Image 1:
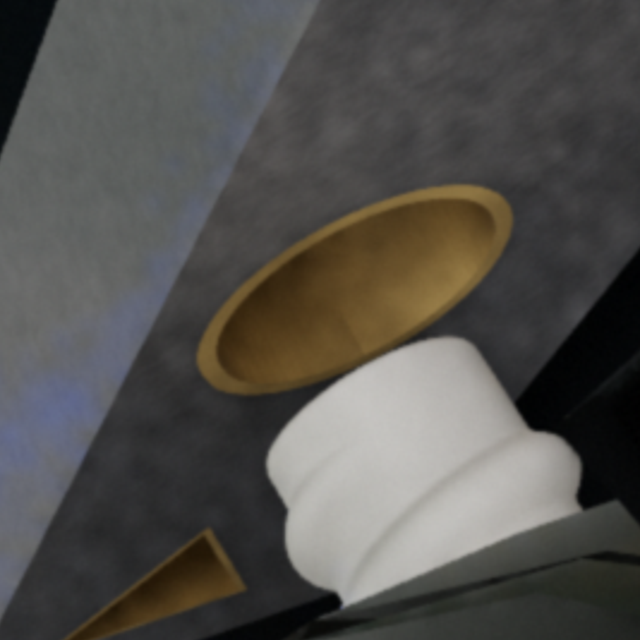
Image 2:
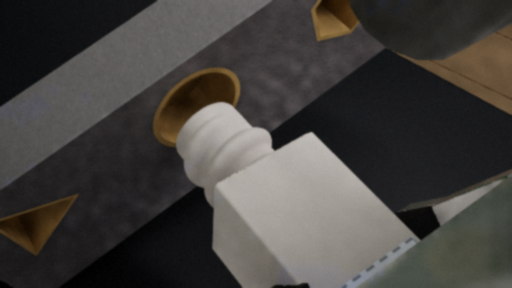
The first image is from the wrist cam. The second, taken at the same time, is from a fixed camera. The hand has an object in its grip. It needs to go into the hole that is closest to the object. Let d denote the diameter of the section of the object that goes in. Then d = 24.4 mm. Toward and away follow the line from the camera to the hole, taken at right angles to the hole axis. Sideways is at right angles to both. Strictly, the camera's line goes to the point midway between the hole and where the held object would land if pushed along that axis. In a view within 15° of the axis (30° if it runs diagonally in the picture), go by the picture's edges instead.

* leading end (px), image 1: (371, 408)
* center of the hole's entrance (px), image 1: (359, 294)
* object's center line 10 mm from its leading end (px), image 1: (433, 507)
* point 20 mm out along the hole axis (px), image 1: (470, 493)
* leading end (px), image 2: (205, 129)
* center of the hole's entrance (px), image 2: (198, 108)
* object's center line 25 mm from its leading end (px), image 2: (259, 190)
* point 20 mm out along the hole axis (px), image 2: (235, 154)
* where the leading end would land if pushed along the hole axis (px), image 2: (188, 108)
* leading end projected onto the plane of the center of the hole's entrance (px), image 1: (321, 317)
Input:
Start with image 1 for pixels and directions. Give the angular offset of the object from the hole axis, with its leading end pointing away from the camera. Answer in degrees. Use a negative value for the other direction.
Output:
0
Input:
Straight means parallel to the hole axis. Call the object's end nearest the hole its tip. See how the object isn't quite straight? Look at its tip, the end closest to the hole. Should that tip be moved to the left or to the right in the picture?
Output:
Right
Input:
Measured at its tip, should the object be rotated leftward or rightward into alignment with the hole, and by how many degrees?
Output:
Rightward, 3°
